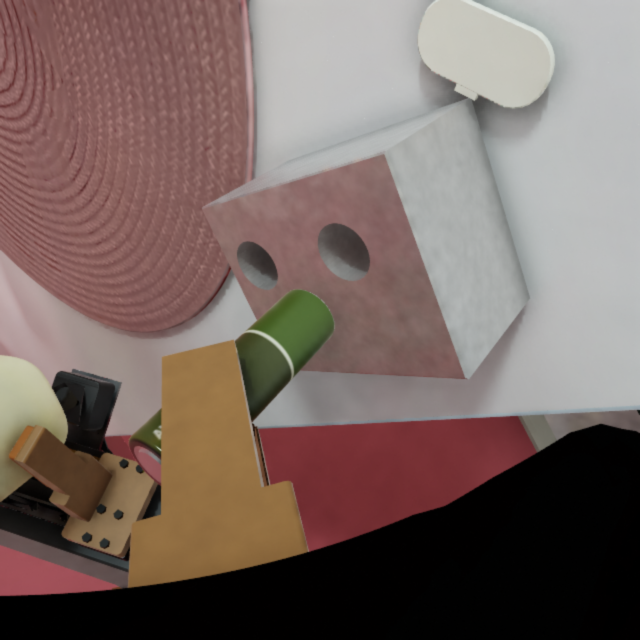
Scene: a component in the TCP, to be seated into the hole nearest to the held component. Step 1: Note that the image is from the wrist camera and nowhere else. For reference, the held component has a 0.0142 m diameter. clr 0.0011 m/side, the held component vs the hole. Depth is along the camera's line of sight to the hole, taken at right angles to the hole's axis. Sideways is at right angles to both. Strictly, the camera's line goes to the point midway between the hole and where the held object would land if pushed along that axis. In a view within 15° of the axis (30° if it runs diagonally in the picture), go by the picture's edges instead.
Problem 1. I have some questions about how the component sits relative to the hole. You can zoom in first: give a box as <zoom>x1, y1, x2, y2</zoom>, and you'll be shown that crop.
<zoom>120, 140, 410, 430</zoom>
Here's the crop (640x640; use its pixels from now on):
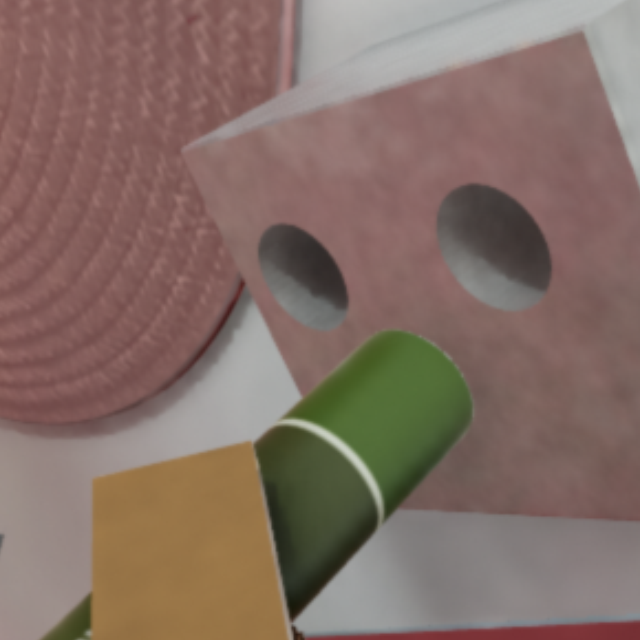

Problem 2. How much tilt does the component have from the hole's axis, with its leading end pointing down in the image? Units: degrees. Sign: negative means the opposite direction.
-4

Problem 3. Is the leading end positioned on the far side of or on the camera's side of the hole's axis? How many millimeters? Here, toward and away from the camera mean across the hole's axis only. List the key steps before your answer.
Leading end at (427, 376), hole at (492, 249)
Gap along the axis ≈ 20.8 mm
Pushed straight in, it lands at (537, 284)
Its miss has a component of 13.0 px towards the camera
Scale that way ≈ 6.07 px/mm
Offset = 13.0 / 6.07 = 2.1 mm
Final answer: camera's side, 2.1 mm

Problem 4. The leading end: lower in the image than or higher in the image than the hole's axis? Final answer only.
lower
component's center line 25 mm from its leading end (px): (275, 527)
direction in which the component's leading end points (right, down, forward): [0.55, -0.57, 0.61]
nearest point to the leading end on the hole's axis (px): (379, 336)
